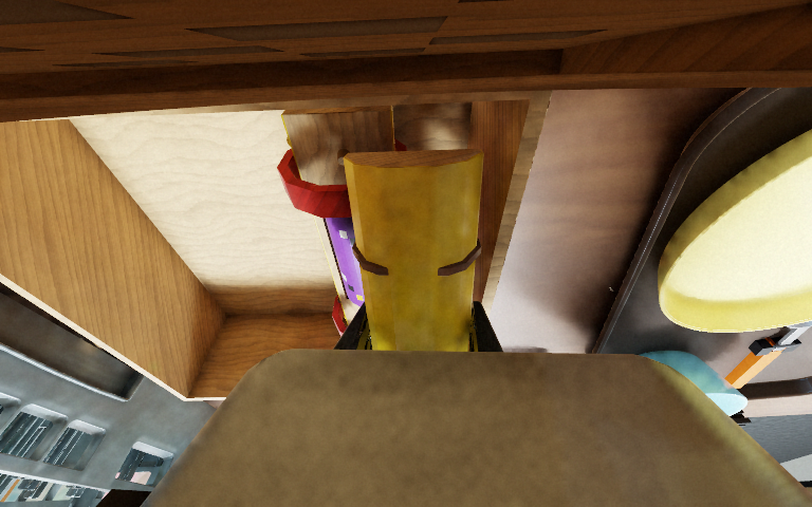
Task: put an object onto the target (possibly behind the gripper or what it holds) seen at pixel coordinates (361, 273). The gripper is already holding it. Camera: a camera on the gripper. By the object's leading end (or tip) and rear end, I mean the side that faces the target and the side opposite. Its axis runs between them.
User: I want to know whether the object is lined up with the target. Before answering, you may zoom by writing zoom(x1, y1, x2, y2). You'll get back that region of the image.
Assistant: zoom(130, 47, 590, 507)
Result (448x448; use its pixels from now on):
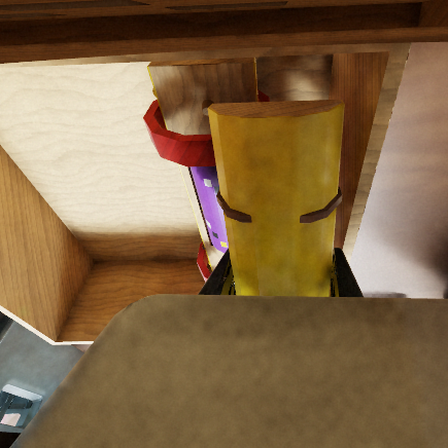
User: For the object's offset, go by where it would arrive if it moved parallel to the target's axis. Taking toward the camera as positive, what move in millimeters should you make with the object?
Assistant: -2.1 mm
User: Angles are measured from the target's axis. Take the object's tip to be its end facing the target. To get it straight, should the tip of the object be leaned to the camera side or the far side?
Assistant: Lean it 14° to the camera side.
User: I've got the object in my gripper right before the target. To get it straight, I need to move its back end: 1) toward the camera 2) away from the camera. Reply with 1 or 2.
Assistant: 2
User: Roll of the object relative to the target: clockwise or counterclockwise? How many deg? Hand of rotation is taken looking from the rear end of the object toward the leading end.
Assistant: Counterclockwise, 1°
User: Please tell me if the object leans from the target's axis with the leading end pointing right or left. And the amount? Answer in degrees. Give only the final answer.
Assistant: Right, 6°
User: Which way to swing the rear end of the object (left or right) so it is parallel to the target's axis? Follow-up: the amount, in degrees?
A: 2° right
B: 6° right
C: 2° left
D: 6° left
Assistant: B
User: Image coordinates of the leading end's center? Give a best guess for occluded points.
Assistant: (281, 273)
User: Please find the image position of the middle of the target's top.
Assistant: (225, 220)
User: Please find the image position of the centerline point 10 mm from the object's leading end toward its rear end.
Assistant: (280, 290)
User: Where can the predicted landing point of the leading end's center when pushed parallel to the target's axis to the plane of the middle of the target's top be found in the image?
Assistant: (279, 219)
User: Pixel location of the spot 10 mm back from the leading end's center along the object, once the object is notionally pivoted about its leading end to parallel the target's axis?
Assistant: (282, 293)
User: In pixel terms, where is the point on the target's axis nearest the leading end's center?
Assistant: (218, 274)
